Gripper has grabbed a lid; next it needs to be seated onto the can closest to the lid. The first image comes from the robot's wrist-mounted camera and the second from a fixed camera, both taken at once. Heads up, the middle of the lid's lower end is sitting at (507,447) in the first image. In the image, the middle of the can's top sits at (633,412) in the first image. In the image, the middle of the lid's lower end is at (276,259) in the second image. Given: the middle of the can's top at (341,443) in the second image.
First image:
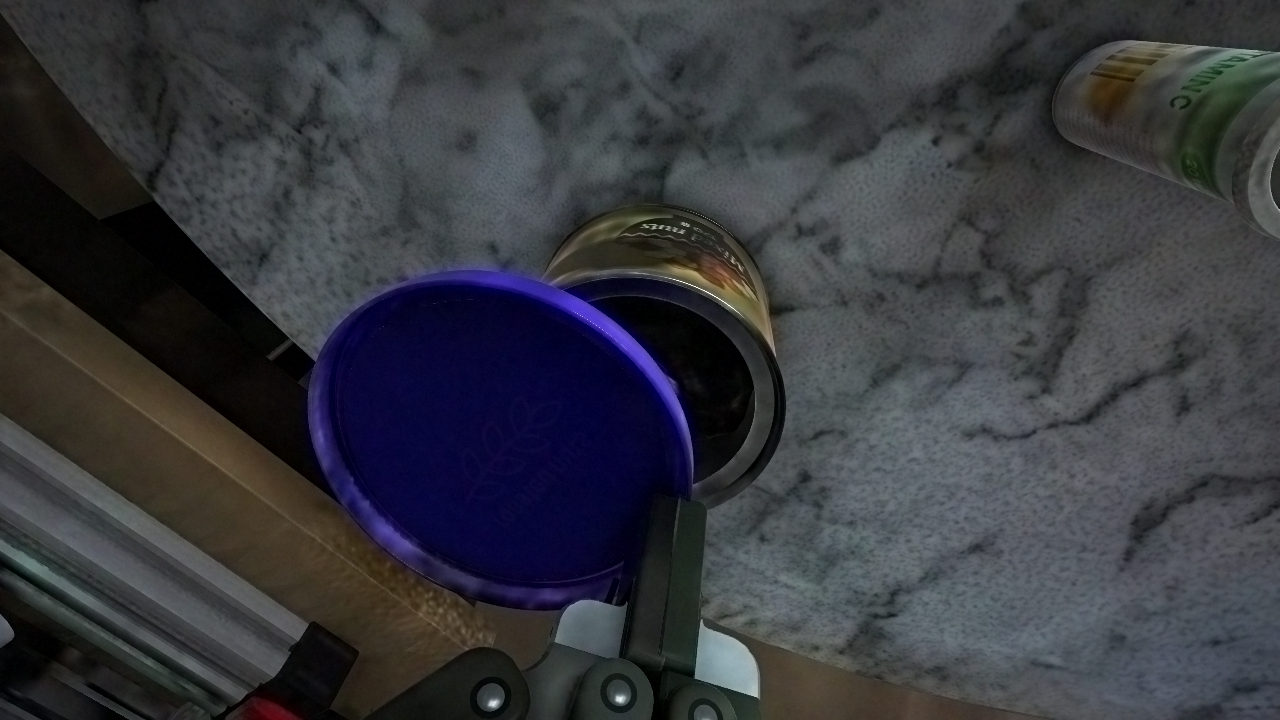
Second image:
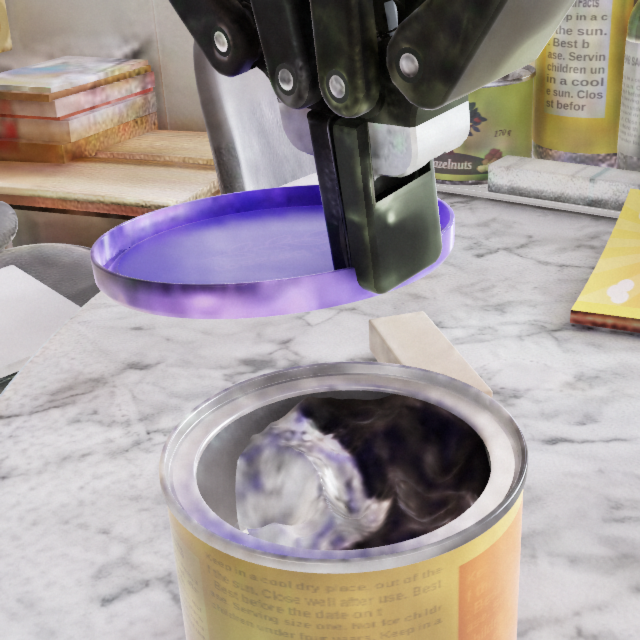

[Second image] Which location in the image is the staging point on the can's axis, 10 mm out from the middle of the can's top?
(339,406)
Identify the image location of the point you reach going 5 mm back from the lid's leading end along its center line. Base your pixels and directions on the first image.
(499,460)
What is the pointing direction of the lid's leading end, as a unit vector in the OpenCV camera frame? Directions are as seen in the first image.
[0.18, -0.45, 0.87]
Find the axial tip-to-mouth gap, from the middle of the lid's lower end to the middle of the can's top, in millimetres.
37.6 mm
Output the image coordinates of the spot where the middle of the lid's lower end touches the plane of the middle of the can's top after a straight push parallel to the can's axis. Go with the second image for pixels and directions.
(286,395)
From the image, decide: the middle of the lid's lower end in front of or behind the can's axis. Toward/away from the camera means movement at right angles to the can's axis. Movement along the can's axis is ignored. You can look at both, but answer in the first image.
in front
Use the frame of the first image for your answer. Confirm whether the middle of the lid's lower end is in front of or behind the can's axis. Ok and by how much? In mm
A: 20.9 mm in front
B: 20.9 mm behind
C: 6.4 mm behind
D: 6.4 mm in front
D
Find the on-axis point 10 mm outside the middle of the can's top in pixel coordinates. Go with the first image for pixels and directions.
(629,433)
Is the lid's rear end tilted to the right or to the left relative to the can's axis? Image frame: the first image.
left
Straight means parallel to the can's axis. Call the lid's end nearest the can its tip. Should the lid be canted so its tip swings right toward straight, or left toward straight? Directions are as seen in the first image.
Left
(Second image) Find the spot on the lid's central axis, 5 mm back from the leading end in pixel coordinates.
(273,239)
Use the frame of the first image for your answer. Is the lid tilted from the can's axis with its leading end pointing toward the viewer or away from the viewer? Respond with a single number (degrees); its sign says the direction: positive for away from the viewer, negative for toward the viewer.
1
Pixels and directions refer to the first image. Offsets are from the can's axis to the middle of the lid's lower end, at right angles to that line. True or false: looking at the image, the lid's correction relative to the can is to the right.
True
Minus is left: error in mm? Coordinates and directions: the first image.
-27.7 mm
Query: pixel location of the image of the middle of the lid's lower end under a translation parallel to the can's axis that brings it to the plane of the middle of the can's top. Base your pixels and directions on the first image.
(546,364)
